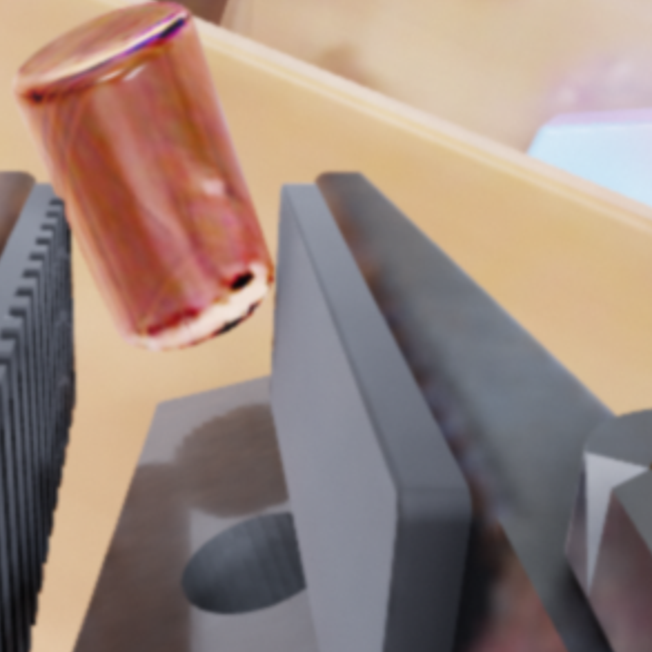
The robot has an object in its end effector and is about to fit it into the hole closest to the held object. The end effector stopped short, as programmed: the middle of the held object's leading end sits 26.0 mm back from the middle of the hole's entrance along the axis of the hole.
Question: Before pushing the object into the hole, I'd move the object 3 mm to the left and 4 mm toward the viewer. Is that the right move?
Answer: Not yet. Tilt the object's rear end 8° away from the viewer, pivoting on its leading end. Then make that move, and guide it straight in.
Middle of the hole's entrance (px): (257, 561)
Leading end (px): (196, 304)
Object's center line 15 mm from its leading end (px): (138, 153)
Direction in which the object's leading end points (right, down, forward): [0.35, 0.71, 0.61]
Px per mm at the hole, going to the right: 10.1
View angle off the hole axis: 58°
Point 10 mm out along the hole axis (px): (225, 478)
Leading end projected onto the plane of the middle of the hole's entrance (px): (279, 533)
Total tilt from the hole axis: 8°
